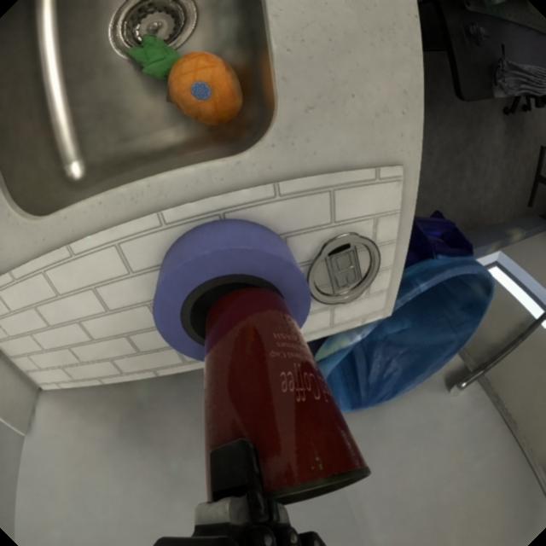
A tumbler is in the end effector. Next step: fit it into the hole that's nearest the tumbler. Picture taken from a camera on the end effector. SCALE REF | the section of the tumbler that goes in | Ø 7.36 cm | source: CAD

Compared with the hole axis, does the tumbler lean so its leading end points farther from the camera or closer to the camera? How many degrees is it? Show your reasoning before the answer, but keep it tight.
If it were straight, the tumbler would be seen about 47° from end-on
It's seen about 46° from end-on
Its rear end leans 47 - 46 = 1° closer to the camera, so its leading end points farther from the camera
So: 1° farther
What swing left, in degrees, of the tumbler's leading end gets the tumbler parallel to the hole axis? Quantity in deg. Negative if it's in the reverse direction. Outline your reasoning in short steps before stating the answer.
Leading end at (248, 319)
50 mm back along its center line: (259, 369)
If it were straight, that would be at (259, 369)
The difference has a component of 0.7 px left
At about 1.43 px/mm, that's 0.7 / 1.43 = 0.5 mm
Its rear end leans asin(0.5 / 50) = 1° that way, so its leading end points right
So: +1
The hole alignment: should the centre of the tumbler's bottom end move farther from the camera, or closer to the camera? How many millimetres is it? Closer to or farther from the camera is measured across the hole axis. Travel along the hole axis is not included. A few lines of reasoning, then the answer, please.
Leading end at (248, 319), hole at (233, 317)
Gap along the axis ≈ 5.7 mm
Pushed straight in, it lands at (247, 315)
Its miss has a component of 0.2 px closer to the camera
Scale that way ≈ 0.83 px/mm
Offset = 0.2 / 0.83 = 0.2 mm
So: 0.2 mm farther
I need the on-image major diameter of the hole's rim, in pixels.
87
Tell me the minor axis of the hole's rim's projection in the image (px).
62
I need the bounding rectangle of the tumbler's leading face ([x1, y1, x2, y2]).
[206, 286, 288, 346]
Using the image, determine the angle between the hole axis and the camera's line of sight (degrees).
46
